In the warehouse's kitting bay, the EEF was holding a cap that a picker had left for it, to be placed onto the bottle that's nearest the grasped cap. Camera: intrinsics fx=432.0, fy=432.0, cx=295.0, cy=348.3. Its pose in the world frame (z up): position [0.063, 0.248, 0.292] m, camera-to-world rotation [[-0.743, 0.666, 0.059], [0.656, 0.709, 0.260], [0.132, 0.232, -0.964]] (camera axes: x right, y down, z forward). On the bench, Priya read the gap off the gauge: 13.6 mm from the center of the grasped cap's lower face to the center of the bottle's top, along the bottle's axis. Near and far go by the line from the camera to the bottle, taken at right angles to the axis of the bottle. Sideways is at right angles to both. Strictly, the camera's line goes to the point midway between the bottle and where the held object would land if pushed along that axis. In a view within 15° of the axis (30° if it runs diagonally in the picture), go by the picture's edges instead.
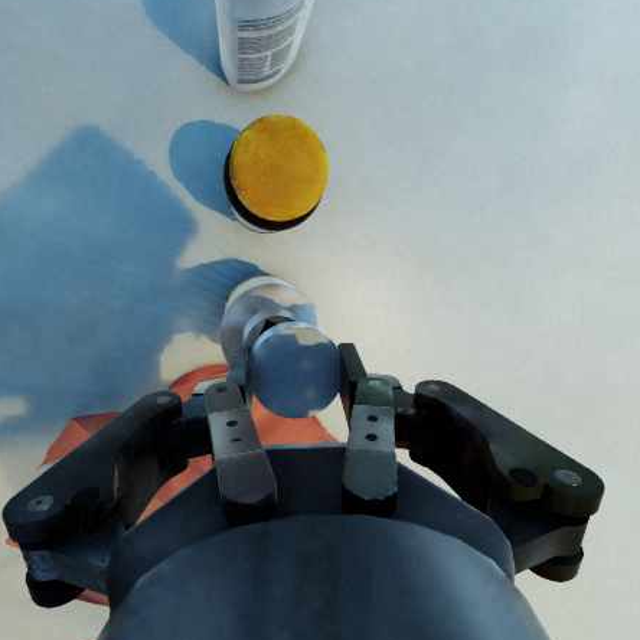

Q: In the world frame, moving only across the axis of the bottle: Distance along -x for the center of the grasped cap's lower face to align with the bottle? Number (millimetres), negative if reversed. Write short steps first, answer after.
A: Move right ≈ -3.1 mm, along [-0.95, 0.32, 0.00]
Move farther from the camera ≈ -6.6 mm, along [0.32, 0.95, 0.00]
x: -3.1 × -0.95 + -6.6 × 0.32 = 0.8 mm
Final answer: -0.8
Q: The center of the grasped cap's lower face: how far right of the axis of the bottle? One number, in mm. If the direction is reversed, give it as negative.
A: 3.1
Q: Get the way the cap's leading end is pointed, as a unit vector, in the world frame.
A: [0.03, 0.04, -1.00]
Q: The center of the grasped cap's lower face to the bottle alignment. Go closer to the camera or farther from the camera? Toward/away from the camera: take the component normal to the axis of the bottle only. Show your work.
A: Leading end at (292, 365), bottle at (277, 348)
Gap along the axis ≈ 13.6 mm
Pushed straight on, it lands at (289, 357)
Its miss has a component of 13.4 px farther from the camera
Scale that way ≈ 2.03 px/mm
Offset = 13.4 / 2.03 = 6.6 mm
Final answer: closer
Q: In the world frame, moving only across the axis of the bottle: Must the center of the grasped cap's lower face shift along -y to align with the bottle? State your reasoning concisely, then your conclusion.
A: Move right ≈ -3.1 mm, along [-0.95, 0.32, 0.00]
Move farther from the camera ≈ -6.6 mm, along [0.32, 0.95, 0.00]
y: -3.1 × 0.32 + -6.6 × 0.95 = -7.3 mm
Final answer: yes
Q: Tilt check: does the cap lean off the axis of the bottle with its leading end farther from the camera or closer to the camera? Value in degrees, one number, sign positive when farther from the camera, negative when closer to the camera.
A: 3
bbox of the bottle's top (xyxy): [245, 315, 310, 379]
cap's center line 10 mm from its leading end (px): (295, 370)
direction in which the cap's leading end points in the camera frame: [-0.13, -0.18, 0.97]
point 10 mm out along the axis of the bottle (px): (279, 353)
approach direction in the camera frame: [-0.13, -0.23, 0.96]
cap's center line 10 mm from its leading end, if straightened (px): (295, 371)
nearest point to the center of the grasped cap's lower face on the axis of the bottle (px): (280, 355)
